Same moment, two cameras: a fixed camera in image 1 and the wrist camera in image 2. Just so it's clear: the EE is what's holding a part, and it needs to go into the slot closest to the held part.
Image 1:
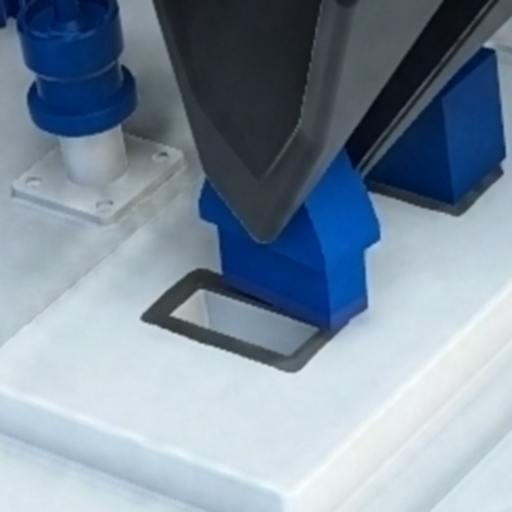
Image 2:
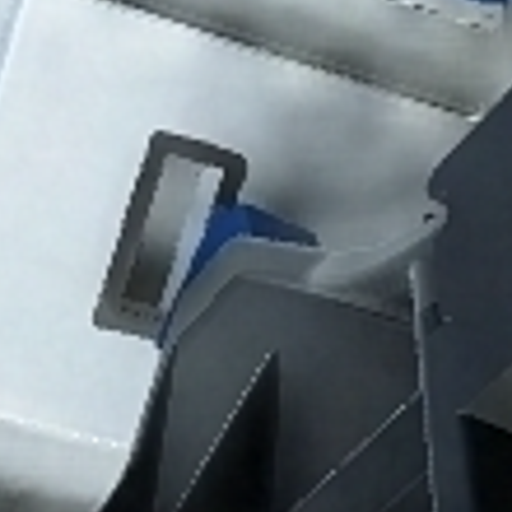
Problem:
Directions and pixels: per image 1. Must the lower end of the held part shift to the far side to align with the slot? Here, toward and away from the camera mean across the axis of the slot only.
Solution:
no
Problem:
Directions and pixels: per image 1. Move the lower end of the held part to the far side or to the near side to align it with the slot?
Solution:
near side
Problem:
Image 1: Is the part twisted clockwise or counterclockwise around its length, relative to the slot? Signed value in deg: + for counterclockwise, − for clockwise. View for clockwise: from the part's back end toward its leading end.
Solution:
-7
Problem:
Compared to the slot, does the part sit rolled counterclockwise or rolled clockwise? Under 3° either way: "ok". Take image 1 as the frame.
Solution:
clockwise
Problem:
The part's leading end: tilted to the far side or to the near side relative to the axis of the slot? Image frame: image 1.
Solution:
near side
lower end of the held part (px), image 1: (294, 294)
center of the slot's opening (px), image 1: (243, 318)
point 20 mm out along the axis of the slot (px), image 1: (221, 184)
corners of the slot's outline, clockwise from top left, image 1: (162, 313), (199, 281), (325, 323), (289, 357)
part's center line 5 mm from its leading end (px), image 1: (292, 260)
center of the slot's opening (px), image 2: (171, 239)
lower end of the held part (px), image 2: (210, 284)
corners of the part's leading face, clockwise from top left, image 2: (218, 202), (266, 223), (202, 365), (153, 345)
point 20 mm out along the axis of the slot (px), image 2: (209, 269)
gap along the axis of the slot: 1.0 mm
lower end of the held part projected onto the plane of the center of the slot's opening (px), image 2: (208, 282)
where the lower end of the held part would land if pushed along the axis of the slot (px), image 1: (295, 301)
